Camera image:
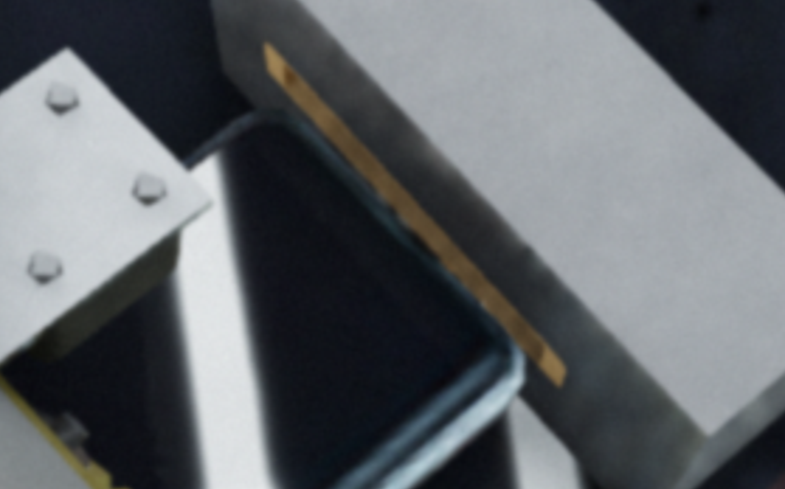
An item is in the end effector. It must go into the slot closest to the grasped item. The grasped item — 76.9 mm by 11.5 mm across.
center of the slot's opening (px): (410, 211)
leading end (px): (402, 235)
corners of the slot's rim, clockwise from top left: (282, 60), (546, 346), (540, 365), (285, 88)
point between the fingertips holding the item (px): (122, 473)
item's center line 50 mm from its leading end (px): (209, 391)
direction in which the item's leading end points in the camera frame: [0.73, -0.61, 0.31]
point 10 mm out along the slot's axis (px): (371, 242)
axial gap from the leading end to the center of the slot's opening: 4.6 mm
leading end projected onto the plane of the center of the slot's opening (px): (421, 221)
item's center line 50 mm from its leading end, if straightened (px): (202, 394)

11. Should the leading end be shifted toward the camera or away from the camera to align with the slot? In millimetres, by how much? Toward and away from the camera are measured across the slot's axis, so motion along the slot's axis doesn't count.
away, 2.0 mm

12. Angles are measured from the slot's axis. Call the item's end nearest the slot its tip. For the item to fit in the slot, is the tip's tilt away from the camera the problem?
Yes

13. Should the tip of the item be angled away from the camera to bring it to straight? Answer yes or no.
no
